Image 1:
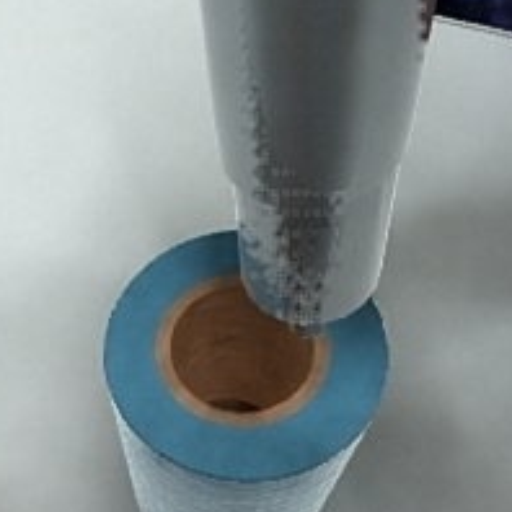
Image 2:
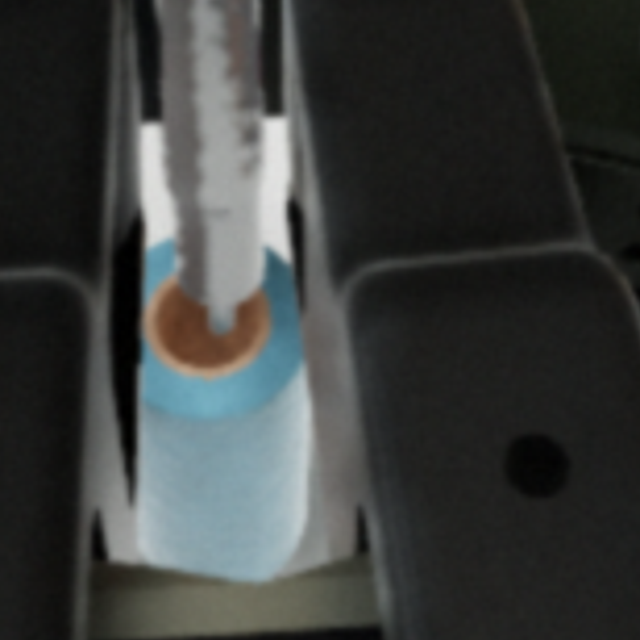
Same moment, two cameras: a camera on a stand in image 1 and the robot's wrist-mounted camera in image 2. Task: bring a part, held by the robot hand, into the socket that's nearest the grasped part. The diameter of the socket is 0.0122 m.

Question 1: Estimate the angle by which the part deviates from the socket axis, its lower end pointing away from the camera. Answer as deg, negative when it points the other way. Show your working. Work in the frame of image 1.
If it were straight, the part would be seen about 24° from end-on
It's seen about 25° from end-on
Its rear end leans 25 - 24 = 1° away from the camera, so its lower end points towards the camera
Answer: -1
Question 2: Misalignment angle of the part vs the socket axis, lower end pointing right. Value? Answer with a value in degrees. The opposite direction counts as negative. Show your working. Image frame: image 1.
Lower end at (306, 329)
30 mm back along its center line: (312, 92)
If it were straight, that would be at (368, 107)
The difference has a component of 57.8 px left
At about 20.32 px/mm, that's 57.8 / 20.32 = 2.8 mm
Its rear end leans asin(2.8 / 30) = 5° that way, so its lower end points right
Answer: +5
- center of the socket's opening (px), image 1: (240, 347)
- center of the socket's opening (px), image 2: (207, 319)
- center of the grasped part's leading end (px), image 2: (221, 329)
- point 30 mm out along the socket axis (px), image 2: (199, 166)
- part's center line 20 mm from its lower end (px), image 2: (216, 212)
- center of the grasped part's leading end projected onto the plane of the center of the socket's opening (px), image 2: (223, 355)
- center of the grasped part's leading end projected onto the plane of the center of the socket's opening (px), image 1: (299, 354)
